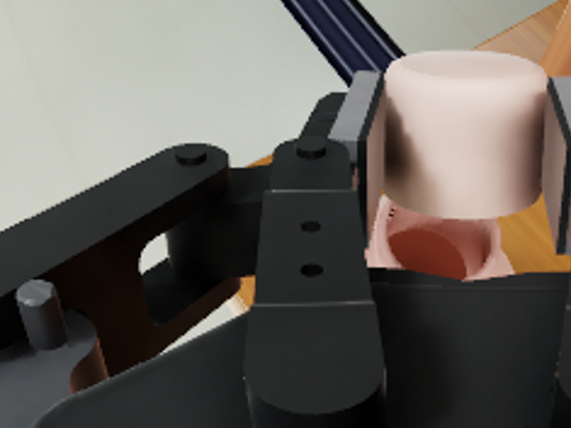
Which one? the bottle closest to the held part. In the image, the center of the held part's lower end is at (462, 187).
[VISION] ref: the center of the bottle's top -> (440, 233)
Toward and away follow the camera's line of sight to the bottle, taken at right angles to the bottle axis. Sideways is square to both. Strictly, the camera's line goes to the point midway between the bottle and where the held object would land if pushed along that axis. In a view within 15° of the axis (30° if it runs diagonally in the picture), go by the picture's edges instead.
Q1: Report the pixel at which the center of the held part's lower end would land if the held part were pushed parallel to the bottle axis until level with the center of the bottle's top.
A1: (441, 227)
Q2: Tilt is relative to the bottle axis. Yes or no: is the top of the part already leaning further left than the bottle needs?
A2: yes
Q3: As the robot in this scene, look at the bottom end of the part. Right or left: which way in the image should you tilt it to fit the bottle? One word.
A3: left
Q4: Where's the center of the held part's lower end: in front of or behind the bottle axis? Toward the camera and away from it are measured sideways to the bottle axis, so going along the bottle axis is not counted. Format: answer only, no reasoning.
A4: behind
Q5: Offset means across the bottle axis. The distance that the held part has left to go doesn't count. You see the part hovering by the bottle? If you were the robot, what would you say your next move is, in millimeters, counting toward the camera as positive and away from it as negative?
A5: +1.5 mm
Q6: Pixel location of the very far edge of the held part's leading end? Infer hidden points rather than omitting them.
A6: (493, 165)
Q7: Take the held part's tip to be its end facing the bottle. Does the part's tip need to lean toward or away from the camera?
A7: It needs to lean away from the camera.
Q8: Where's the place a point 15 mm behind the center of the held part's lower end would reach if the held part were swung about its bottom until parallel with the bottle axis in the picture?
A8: (479, 153)
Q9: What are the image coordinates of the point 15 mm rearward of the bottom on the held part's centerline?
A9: (464, 121)
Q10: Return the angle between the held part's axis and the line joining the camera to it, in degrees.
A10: 68
